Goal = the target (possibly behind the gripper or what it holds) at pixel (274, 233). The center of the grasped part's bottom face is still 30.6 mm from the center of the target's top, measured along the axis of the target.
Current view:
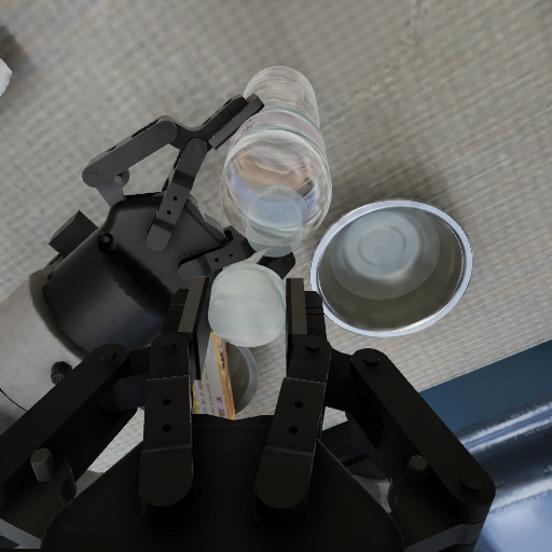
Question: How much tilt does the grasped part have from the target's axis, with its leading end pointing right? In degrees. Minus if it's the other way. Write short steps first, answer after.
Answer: Leading end at [248, 293]
10 mm back along its center line: [247, 310]
If it were straight, that would be at [247, 308]
The difference has a component of 0.3 px left
At about 2.57 px/mm, that's 0.3 / 2.57 = 0.1 mm
Its rear end leans asin(0.1 / 10) = 1° that way, so its leading end points right
=> 1
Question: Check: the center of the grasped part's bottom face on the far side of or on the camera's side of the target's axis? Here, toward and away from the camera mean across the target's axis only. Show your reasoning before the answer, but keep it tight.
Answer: Leading end at [248, 293], target at [274, 233]
Gap along the axis ≈ 30.6 mm
Pushed straight on, it lands at [252, 255]
Its miss has a component of 23.5 px away from the camera
Scale that way ≈ 1.95 px/mm
Offset = 23.5 / 1.95 = 12.1 mm
=> Far side
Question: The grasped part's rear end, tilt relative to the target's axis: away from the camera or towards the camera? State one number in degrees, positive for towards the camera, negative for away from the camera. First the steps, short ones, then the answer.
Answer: If it were straight, the grasped part would be seen about 35° from end-on
It's seen about 40° from end-on
Its rear end leans 40 - 35 = 5° away from the camera, so its leading end points towards the camera
=> -5
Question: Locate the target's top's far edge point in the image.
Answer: [272, 257]
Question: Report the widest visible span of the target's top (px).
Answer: 57
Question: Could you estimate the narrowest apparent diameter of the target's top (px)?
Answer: 50
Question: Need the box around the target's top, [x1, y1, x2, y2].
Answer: [246, 207, 302, 257]
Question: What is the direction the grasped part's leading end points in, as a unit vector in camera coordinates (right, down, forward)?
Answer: [0.03, -0.61, 0.79]
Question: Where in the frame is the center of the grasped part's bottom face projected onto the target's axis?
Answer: [273, 270]
